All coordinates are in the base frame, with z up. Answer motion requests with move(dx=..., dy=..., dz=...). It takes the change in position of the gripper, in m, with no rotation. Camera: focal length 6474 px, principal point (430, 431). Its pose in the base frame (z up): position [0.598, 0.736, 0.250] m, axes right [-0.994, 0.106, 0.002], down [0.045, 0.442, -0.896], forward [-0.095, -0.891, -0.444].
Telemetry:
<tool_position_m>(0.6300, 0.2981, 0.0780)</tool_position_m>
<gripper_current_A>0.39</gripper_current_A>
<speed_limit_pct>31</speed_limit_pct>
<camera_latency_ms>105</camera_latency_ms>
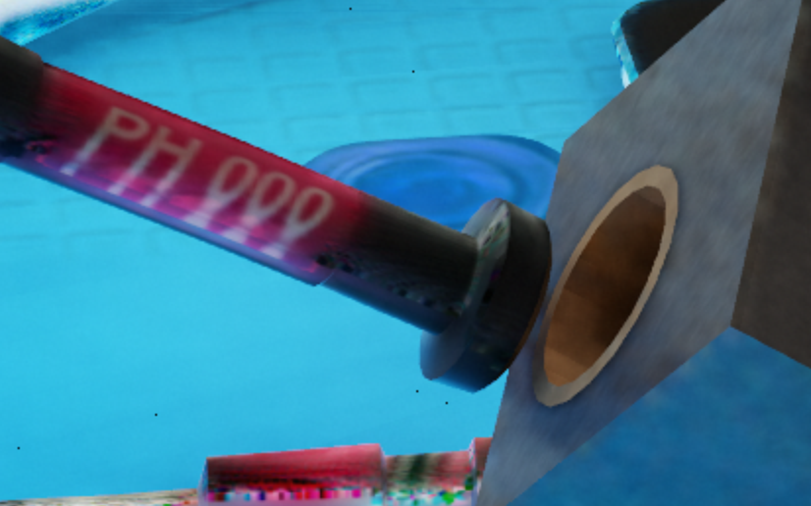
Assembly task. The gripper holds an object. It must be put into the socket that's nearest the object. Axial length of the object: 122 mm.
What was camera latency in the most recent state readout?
105 ms
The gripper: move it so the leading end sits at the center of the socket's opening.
move(dx=-0.0061, dy=0.0054, dz=0.0042)
